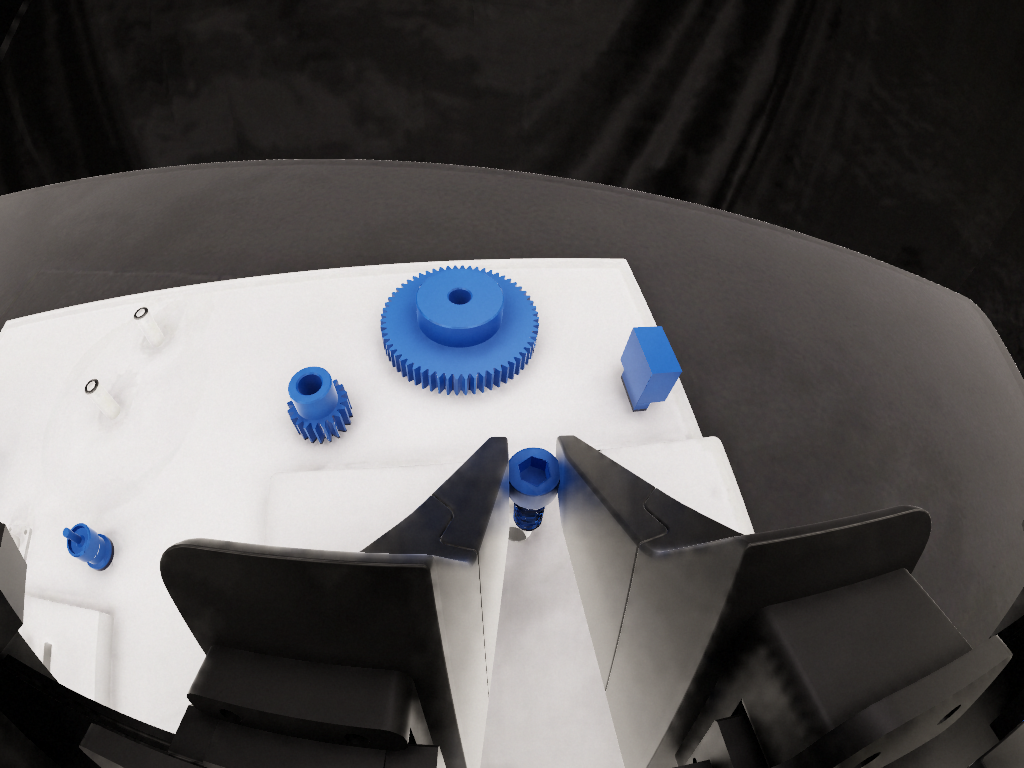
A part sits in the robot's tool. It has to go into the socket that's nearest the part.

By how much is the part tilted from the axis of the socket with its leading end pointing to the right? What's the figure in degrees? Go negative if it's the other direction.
4
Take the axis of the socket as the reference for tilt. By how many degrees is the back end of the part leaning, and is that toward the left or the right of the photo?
4°, toward the left.
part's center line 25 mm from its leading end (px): (533, 476)
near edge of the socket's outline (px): (512, 540)
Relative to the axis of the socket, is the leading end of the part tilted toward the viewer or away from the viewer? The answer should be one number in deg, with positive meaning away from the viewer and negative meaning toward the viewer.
-1
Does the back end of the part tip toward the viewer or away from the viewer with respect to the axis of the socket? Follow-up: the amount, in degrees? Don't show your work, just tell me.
away, 1°
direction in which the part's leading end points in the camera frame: [-0.02, 0.62, 0.78]
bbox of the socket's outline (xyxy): [501, 511, 532, 541]
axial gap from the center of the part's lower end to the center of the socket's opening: 7.3 mm
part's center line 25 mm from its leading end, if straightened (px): (540, 479)
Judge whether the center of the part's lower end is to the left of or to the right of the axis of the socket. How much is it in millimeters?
right, 2.3 mm
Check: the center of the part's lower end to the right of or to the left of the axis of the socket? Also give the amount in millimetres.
right, 2.3 mm
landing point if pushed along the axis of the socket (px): (524, 526)
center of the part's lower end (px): (527, 517)
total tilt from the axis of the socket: 4°
